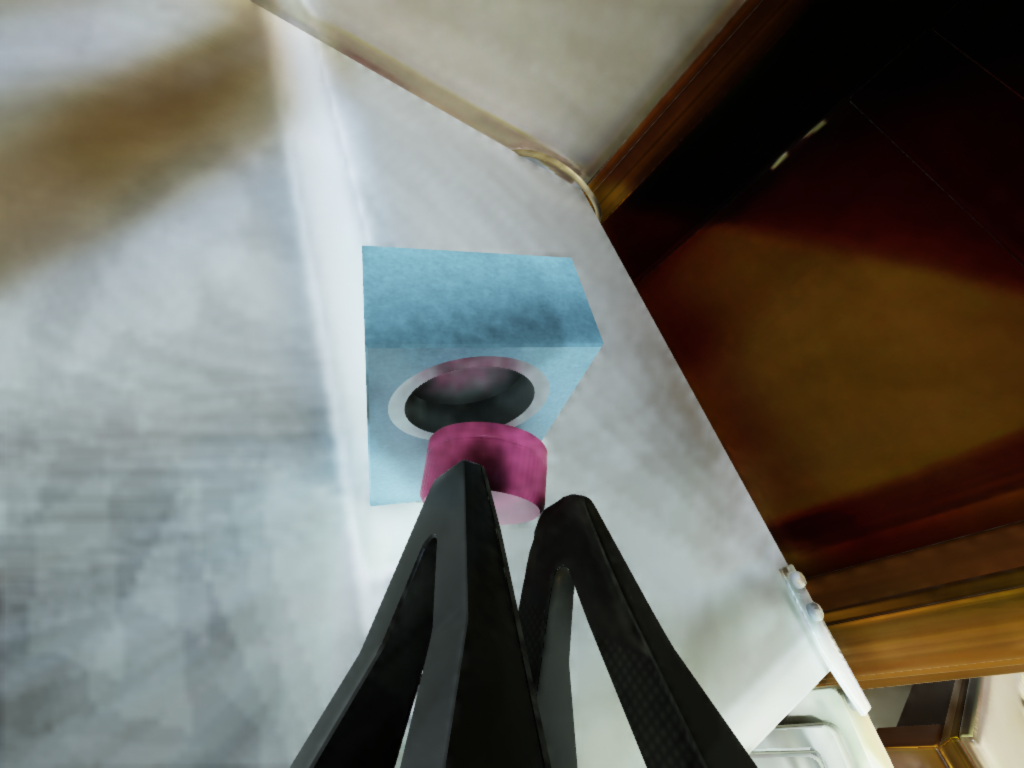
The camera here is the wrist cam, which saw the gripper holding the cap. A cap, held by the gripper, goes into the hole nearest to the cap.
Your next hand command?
Swing the cap's back end 15.3° right, pivoting on its leading end. Shift the cap 0.0024 m left and 0.0136 m closer to the camera. Then push it straight in.
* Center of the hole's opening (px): (471, 404)
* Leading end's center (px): (488, 448)
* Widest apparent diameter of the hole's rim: 131 px
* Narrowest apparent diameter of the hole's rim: 65 px
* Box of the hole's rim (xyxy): [404, 366, 534, 434]
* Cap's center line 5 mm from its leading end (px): (486, 466)
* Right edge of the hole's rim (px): (534, 393)
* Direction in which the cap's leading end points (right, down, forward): [0.07, -0.85, 0.53]
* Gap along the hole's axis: 0.0061 m
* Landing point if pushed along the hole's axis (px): (484, 427)
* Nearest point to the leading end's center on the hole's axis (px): (474, 426)
